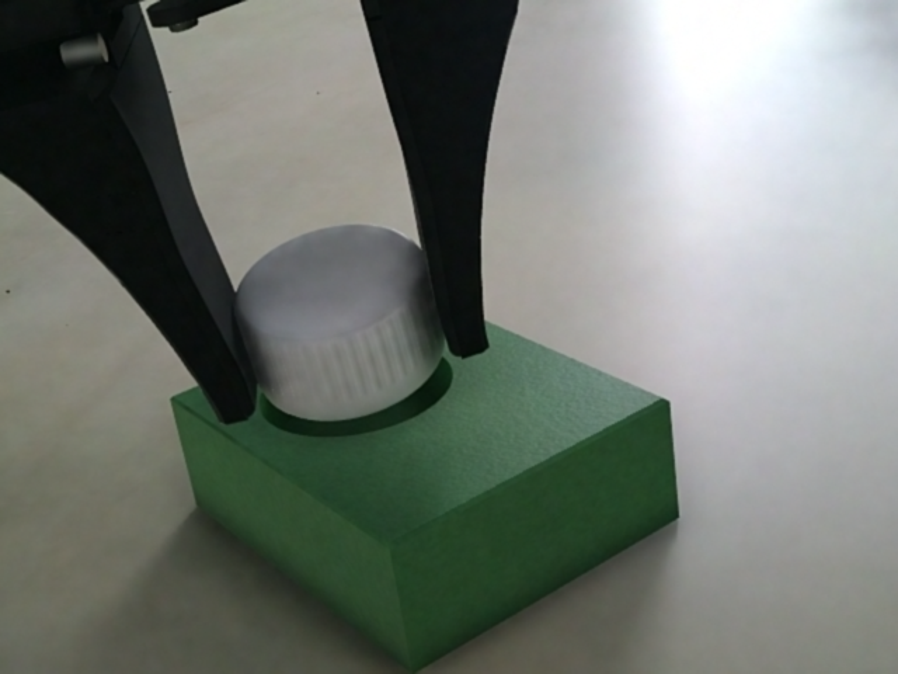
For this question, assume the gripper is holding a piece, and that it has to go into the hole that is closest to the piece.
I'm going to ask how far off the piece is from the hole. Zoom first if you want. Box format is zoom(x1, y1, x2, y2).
zoom(210, 230, 540, 560)
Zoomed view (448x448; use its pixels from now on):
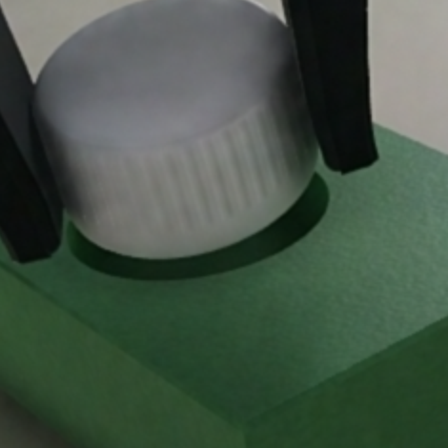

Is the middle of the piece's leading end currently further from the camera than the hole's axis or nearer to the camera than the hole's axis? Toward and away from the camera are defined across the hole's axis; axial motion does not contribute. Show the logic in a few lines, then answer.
Bottom at [192, 170], hole at [197, 212]
Gap along the axis ≈ 9.8 mm
Pushed straight in, it lands at [203, 233]
Its miss has a component of 21.1 px nearer to the camera
Scale that way ≈ 3.26 px/mm
Offset = 21.1 / 3.26 = 6.5 mm
Final answer: nearer

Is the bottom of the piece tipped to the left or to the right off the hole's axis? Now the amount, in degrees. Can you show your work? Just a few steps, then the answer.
Bottom at [192, 170]
10 mm back along its center line: [174, 114]
If it were straight, that would be at [179, 104]
The difference has a component of 6.6 px to the left
At about 7.48 px/mm, that's 6.6 / 7.48 = 0.9 mm
Its top leans asin(0.9 / 10) = 5° that way, so its bottom points to the right
Final answer: right, 5 degrees

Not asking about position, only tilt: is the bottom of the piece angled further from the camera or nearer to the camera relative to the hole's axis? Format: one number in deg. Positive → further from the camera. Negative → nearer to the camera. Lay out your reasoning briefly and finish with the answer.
If it were straight, the piece would be seen about 64° from end-on
It's seen about 52° from end-on
Its top leans 64 - 52 = 12° nearer to the camera, so its bottom points further from the camera
Final answer: 12

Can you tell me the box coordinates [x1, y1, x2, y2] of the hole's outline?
[66, 152, 328, 280]

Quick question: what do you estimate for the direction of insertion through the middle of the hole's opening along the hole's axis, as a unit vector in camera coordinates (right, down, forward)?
[0.14, 0.89, 0.43]

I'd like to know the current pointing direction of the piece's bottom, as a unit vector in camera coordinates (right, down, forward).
[0.19, 0.76, 0.62]
